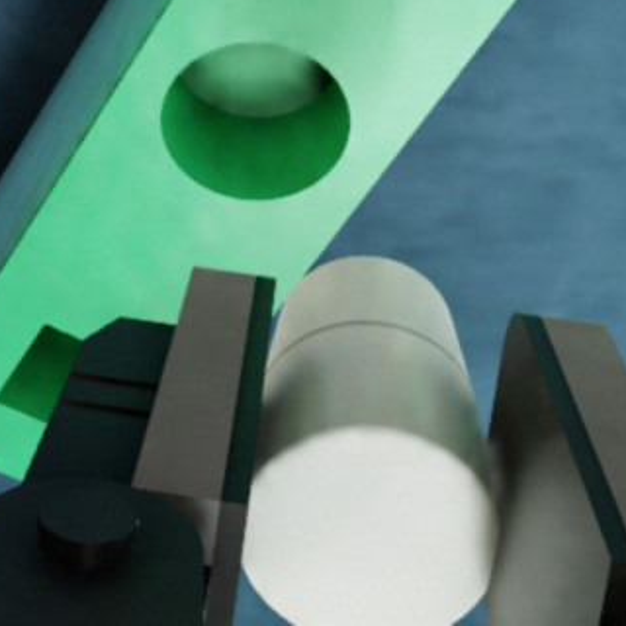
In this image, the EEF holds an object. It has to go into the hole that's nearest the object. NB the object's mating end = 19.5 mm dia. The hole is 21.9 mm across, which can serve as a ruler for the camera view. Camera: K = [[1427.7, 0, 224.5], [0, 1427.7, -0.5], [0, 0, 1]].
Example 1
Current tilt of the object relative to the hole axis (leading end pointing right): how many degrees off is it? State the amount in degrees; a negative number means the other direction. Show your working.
Leading end at x=365, y=331
30 mm back along its center line: x=367, y=542
If it were straight, that would be at x=384, y=595
The difference has a component of 16.8 px left
At about 13.06 px/mm, that's 16.8 / 13.06 = 1.3 mm
Its rear end leans asin(1.3 / 30) = 2° that way, so its leading end points right
=> 2
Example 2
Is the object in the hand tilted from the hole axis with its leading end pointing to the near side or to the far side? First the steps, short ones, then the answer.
If it were straight, the object would be seen about 42° from end-on
It's seen about 32° from end-on
Its rear end leans 42 - 32 = 10° to the near side, so its leading end points to the far side
=> Far side
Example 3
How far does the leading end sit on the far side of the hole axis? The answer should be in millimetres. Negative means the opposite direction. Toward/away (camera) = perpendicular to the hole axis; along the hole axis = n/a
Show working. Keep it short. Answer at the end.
Leading end at x=365, y=331, hole at x=255, y=123
Gap along the axis ≈ 32.4 mm
Pushed straight in, it lands at x=351, y=139
Its miss has a component of 17.2 px to the far side
Scale that way ≈ 7.19 px/mm
Offset = 17.2 / 7.19 = 2.4 mm
=> 2.4
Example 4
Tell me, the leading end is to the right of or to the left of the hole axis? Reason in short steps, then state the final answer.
Leading end at x=365, y=331, hole at x=255, y=123
Gap along the axis ≈ 32.4 mm
Pushed straight in, it lands at x=351, y=139
Its miss has a component of 95.6 px right
Scale that way ≈ 8.66 px/mm
Offset = 95.6 / 8.66 = 11.0 mm
=> Right
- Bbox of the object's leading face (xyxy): [277, 252, 453, 406]
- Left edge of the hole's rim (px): x=160, y=125
